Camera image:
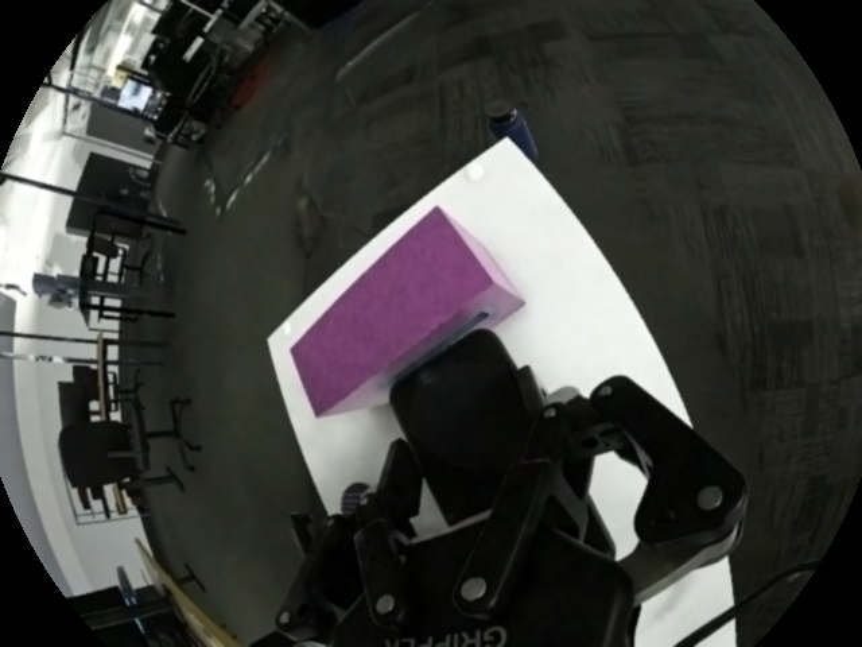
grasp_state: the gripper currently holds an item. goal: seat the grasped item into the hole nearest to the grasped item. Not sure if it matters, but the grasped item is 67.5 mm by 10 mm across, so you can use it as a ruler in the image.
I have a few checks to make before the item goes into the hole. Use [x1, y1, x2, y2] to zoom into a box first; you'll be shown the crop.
[240, 240, 540, 540]
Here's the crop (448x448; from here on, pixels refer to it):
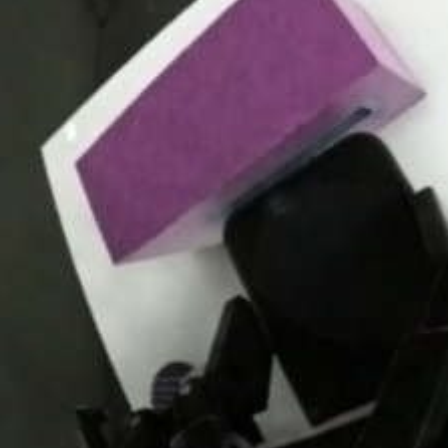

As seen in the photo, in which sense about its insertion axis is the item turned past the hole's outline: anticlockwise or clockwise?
clockwise

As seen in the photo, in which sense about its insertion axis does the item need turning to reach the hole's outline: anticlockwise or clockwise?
anticlockwise

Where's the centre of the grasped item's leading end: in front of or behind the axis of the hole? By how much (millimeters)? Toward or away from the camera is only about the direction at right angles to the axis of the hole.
Unclear from this view: somewhere between 10.0 mm in front and 3.0 mm behind. A closer look or another angle would help.

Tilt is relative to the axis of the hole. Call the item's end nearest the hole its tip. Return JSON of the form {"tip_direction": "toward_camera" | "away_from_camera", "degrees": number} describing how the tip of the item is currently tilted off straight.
{"tip_direction": "away_from_camera", "degrees": 6}

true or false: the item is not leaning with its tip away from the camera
false

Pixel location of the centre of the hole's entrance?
x=288, y=168

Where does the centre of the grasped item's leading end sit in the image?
x=292, y=176

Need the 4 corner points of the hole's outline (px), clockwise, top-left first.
x=208, y=219, x=360, y=106, x=374, y=110, x=230, y=215

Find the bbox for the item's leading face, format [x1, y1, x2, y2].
[223, 127, 364, 217]

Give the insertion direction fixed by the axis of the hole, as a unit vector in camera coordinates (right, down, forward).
[-0.48, -0.81, 0.33]

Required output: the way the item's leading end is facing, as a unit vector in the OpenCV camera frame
[-0.42, -0.79, 0.44]

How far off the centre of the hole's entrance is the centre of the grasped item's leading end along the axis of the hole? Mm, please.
3.9 mm

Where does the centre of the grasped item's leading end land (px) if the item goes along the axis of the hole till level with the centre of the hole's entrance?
x=287, y=167

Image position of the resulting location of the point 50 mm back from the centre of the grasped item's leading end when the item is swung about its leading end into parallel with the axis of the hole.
x=364, y=301

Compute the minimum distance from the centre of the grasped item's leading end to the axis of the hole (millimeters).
1.7 mm
